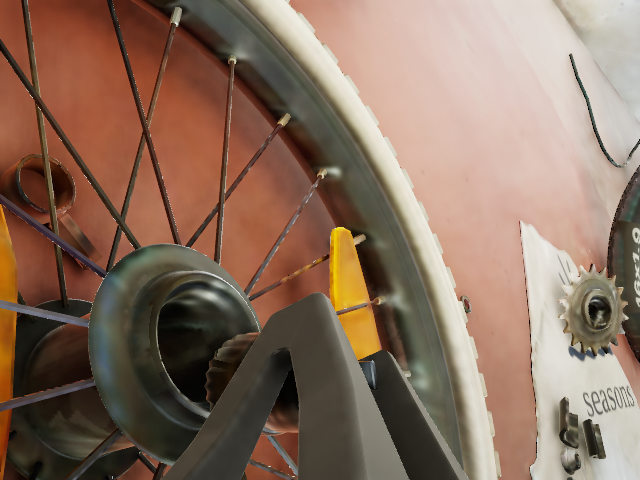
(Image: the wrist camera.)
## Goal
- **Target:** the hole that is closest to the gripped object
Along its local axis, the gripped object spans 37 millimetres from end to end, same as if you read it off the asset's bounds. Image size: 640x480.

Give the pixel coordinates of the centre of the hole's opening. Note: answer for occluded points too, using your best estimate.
(213, 341)
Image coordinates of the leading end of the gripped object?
(240, 383)
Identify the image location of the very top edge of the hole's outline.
(193, 277)
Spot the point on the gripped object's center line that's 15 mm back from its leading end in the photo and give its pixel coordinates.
(282, 382)
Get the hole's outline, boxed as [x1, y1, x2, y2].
[159, 277, 260, 410]
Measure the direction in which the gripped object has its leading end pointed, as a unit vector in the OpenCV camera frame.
[-0.71, 0.16, 0.69]
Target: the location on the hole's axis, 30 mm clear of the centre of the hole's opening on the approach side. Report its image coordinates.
(301, 309)
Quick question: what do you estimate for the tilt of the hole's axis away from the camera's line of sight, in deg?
45°
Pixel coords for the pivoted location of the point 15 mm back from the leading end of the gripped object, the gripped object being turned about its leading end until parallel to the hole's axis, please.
(286, 369)
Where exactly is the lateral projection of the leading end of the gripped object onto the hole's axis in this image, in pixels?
(234, 333)
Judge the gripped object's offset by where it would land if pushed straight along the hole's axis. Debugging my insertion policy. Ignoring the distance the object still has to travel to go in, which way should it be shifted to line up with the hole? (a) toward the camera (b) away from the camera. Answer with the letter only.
b
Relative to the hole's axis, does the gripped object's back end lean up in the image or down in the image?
Down
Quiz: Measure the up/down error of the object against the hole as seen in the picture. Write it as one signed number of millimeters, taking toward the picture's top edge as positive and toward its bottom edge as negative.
-12 mm
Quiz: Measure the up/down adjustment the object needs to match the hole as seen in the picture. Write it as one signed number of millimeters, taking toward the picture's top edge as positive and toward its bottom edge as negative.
+12 mm
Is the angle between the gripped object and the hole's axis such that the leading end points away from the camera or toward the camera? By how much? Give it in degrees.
Away, 9°
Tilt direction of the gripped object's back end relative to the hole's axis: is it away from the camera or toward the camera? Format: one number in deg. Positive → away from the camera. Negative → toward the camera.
-9
